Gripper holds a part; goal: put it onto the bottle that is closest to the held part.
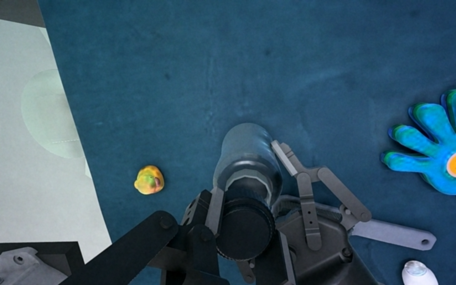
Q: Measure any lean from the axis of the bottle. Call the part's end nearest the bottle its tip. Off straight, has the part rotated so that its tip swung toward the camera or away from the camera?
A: Away from the camera

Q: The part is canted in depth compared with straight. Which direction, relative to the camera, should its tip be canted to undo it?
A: Toward the camera

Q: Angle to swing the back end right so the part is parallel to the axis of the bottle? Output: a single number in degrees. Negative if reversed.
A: -9

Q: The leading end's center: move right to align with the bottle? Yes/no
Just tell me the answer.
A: yes

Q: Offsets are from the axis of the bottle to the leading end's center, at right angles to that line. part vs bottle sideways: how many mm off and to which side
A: 5.5 mm, left

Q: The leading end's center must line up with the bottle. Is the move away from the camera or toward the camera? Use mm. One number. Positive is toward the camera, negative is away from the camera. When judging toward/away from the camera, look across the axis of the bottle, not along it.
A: -0.3
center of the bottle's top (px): (247, 196)
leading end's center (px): (238, 217)
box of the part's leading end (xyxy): [206, 187, 269, 246]
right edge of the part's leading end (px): (269, 217)
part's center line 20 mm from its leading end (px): (242, 234)
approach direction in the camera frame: [0.09, -0.29, 0.95]
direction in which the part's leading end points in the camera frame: [-0.08, -0.18, 0.98]
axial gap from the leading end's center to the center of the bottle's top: 28.6 mm
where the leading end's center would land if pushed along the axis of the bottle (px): (240, 195)
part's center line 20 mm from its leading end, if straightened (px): (236, 238)
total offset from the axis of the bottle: 5.5 mm
